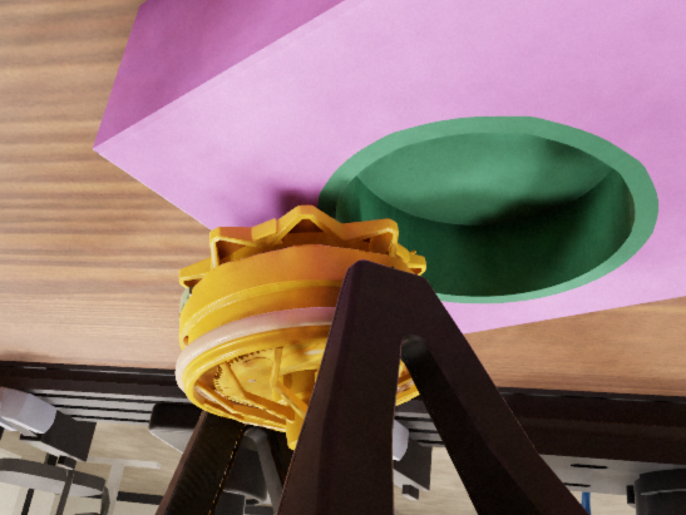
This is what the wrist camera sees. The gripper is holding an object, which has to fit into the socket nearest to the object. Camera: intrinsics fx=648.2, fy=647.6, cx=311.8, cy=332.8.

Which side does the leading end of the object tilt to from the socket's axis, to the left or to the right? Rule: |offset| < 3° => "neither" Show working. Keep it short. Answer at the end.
Leading end at (302, 274)
20 mm back along its center line: (309, 364)
If it were straight, that would be at (288, 364)
The difference has a component of 20.3 px to the right
At about 5.09 px/mm, that's 20.3 / 5.09 = 4.0 mm
Its rear end leans asin(4.0 / 20) = 12° that way, so its leading end points to the left
=> left
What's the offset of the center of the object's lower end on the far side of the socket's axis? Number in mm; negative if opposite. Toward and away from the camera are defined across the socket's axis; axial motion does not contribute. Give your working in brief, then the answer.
Leading end at (302, 274), socket at (476, 230)
Gap along the axis ≈ 7.8 mm
Pushed straight in, it lands at (307, 242)
Its miss has a component of 26.3 px further from the camera
Scale that way ≈ 2.68 px/mm
Offset = 26.3 / 2.68 = 9.8 mm
=> 9.8
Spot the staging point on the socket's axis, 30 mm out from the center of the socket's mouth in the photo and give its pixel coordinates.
(471, 375)
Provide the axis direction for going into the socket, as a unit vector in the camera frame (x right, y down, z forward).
[0.13, -0.91, 0.40]
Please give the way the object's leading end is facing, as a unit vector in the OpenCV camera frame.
[-0.07, -0.91, 0.41]
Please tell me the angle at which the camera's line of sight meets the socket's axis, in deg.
57°
